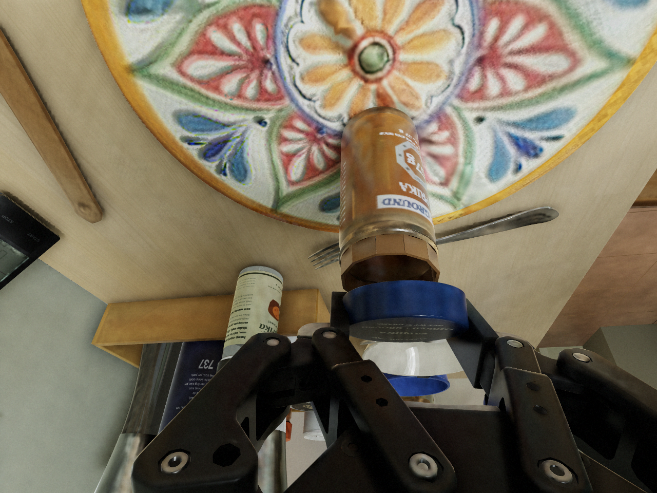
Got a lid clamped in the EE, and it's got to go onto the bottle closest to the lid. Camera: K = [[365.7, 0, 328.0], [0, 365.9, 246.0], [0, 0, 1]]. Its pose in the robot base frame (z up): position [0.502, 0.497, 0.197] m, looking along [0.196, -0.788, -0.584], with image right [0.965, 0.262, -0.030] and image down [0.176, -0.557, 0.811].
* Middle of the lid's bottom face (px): [402, 299]
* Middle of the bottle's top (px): [389, 281]
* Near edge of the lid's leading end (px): [401, 280]
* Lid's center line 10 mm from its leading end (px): [403, 323]
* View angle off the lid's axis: 74°
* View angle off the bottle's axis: 60°
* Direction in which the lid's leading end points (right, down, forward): [0.03, -0.91, 0.42]
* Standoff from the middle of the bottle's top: 11.6 mm
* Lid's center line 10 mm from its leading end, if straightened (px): [404, 321]
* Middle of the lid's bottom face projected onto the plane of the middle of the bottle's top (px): [399, 276]
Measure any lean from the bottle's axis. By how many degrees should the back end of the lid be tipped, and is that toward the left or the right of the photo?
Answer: 2°, toward the right.
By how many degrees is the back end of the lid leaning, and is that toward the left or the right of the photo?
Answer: 2°, toward the left.
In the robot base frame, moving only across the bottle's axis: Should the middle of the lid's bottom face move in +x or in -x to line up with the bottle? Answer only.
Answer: -x
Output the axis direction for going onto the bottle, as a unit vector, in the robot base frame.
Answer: [0.00, 0.00, -1.00]
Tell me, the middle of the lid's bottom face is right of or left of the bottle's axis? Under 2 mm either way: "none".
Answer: Right
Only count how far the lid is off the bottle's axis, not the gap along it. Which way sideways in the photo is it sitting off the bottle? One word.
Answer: right
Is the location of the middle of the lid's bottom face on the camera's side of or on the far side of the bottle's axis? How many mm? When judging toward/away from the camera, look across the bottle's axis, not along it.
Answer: Camera's side, 3.8 mm
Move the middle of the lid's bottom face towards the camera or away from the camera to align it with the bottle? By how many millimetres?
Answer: Away, 3.8 mm
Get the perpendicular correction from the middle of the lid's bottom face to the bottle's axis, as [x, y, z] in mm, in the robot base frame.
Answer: [-2.7, -5.5, 0.0]
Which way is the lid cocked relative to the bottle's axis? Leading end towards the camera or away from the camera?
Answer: Towards
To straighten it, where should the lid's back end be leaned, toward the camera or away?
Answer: It should be leaned toward the camera.
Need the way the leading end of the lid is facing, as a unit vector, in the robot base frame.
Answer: [-0.05, 0.18, -0.98]
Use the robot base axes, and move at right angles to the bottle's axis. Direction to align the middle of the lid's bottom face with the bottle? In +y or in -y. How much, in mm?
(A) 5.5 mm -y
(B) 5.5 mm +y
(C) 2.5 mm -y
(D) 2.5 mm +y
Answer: A
